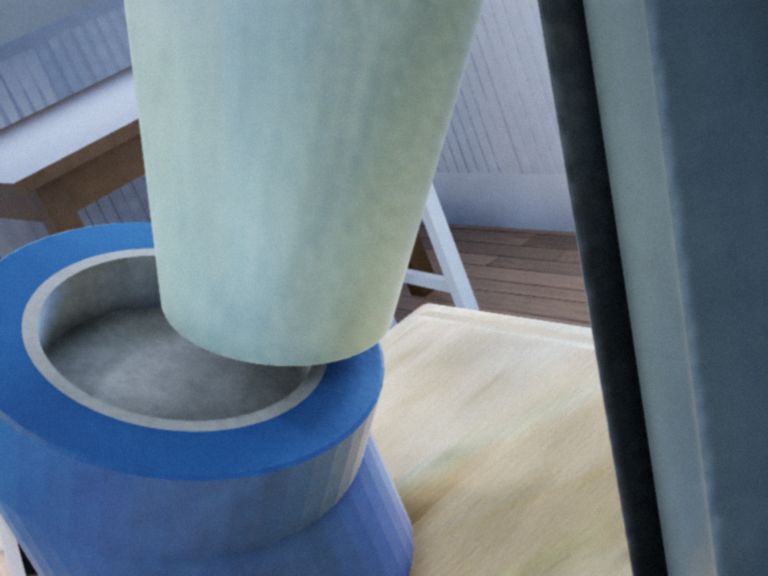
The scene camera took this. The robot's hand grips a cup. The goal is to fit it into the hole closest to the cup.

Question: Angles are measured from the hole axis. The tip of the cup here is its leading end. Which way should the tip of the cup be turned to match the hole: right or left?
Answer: Left
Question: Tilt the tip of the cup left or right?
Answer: Left
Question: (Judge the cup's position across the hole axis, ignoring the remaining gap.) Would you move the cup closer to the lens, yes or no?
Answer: Yes
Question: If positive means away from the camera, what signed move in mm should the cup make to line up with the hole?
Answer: -6 mm
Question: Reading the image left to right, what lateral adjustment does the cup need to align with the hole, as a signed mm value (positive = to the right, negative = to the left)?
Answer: -22 mm
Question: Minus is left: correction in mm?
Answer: -22 mm
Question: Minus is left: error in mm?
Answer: 22 mm
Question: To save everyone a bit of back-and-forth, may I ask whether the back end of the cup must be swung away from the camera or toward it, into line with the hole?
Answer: Toward
